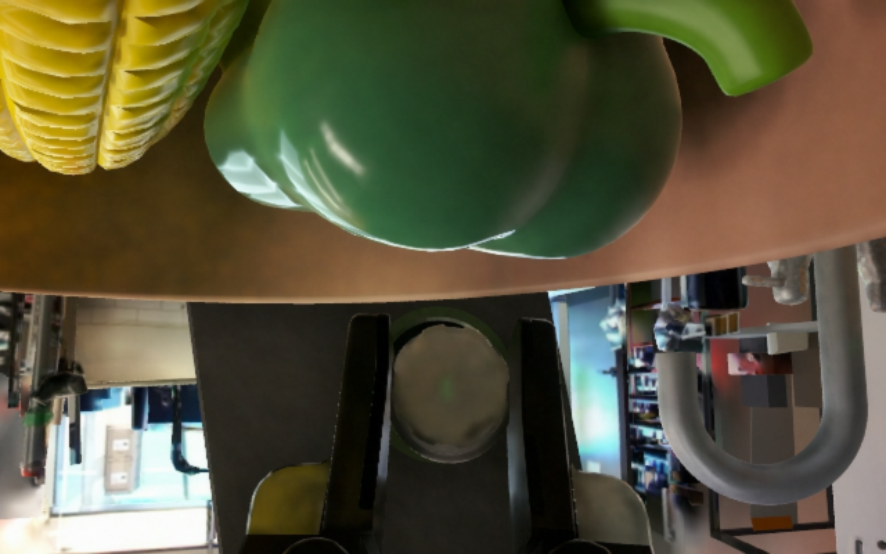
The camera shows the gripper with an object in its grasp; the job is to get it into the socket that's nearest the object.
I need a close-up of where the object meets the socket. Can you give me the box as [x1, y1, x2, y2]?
[320, 240, 630, 550]
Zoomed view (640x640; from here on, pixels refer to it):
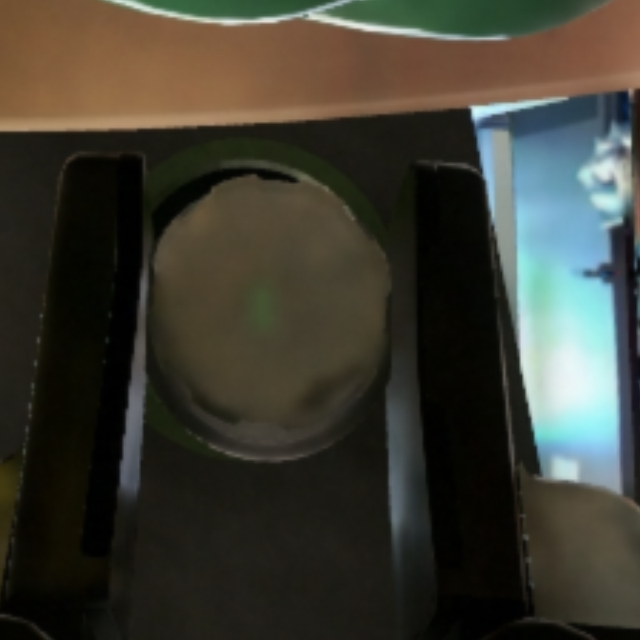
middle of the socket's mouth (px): (247, 297)
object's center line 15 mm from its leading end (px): (268, 312)
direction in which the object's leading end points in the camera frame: [0.01, 0.22, 0.97]
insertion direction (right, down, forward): [0.00, 0.12, 0.99]
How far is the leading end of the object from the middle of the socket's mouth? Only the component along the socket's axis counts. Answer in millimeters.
Hard to tell when looking along the axis: roughly 0 to 14 mm. A side view would settle it.
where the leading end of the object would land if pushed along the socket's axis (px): (266, 317)
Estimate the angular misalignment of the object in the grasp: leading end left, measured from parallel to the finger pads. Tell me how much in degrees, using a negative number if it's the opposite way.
-2
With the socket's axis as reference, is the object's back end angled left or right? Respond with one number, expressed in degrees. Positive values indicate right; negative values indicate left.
-1
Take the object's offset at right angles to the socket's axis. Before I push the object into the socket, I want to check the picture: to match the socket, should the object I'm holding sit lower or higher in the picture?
higher
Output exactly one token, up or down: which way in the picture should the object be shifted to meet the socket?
up
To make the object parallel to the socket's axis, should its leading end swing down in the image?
no
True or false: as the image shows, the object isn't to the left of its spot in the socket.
True
